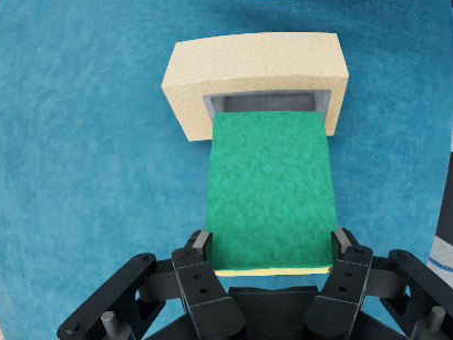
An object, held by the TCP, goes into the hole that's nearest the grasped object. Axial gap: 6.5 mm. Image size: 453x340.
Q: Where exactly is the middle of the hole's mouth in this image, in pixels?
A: (267, 111)
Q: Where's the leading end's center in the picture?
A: (268, 125)
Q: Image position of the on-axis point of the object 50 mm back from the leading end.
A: (269, 190)
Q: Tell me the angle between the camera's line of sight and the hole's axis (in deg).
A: 49°
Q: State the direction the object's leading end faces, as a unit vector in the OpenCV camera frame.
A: [-0.02, -0.95, 0.31]
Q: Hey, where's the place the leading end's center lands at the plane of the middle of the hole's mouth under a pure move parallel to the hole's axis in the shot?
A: (268, 118)
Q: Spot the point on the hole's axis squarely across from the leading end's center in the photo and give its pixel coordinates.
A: (268, 118)
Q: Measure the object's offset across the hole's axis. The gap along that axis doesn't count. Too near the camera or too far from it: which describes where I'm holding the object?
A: Too far from it.
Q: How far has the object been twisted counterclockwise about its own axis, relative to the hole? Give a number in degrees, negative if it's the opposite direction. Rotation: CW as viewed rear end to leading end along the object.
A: -3
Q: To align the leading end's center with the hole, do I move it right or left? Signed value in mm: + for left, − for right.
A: 0.1
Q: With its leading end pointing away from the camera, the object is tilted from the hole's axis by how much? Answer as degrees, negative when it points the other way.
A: 0
